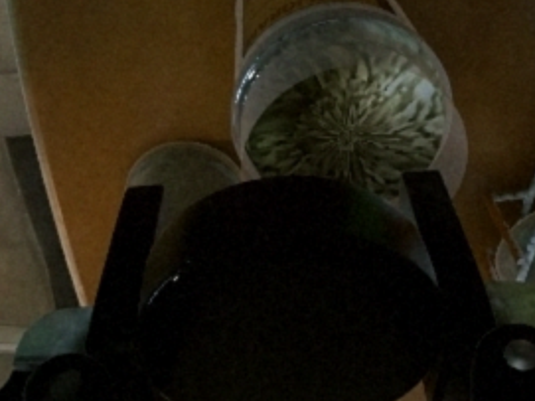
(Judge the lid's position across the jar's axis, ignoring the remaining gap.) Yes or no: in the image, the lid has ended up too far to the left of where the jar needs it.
Yes

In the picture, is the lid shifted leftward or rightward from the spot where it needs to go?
It's shifted leftward.

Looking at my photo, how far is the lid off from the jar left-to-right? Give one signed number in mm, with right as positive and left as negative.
-14.5 mm

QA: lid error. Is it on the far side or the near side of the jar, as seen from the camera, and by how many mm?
Far side, 6.9 mm

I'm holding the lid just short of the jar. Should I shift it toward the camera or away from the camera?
I should shift it toward the camera.
